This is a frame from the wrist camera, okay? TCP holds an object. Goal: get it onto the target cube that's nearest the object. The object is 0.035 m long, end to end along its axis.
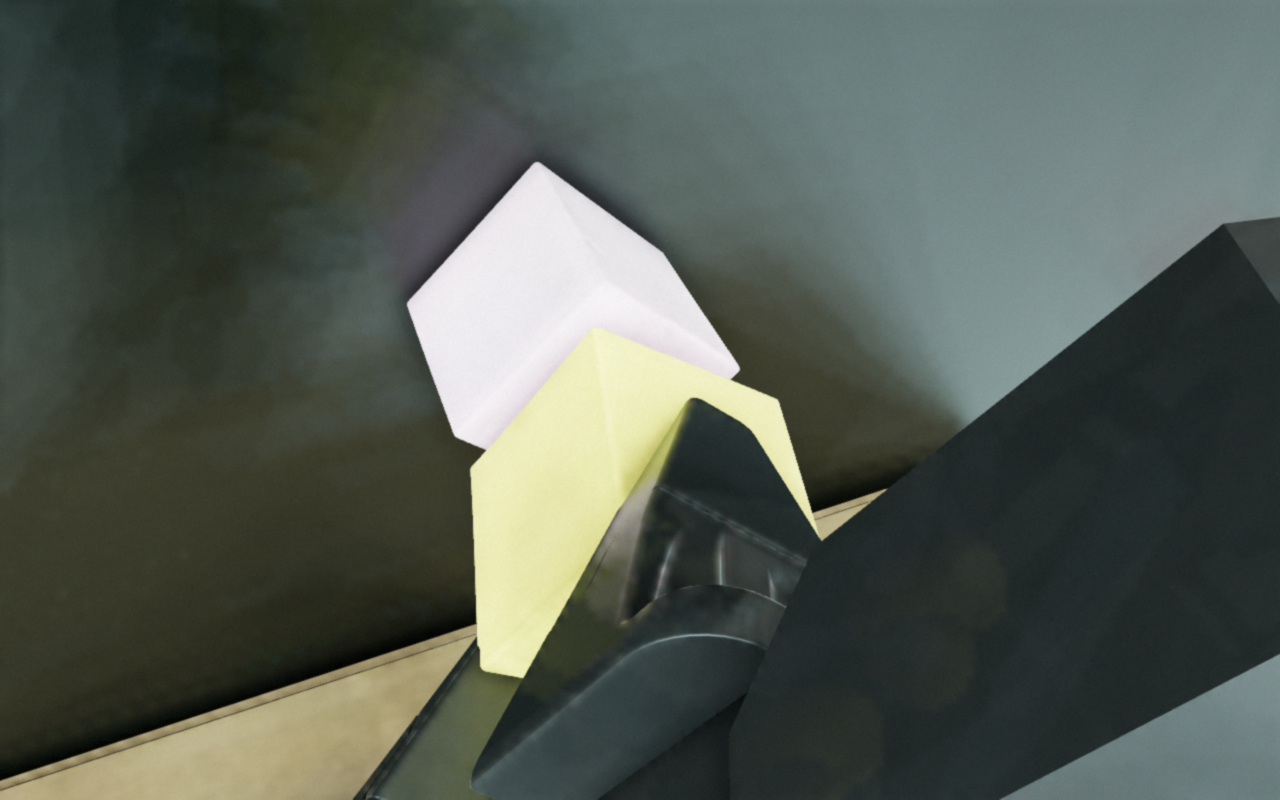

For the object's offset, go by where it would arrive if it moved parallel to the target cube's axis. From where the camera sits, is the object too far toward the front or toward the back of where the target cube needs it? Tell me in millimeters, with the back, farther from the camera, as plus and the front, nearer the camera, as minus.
-1.9 mm
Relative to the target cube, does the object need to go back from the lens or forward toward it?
Back from the lens, 1.9 mm.
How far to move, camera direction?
1.9 mm away from the camera.
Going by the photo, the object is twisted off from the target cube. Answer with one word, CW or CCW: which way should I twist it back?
CW
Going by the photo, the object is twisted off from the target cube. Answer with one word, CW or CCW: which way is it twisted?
CCW
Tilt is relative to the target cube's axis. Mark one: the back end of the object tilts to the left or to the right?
left
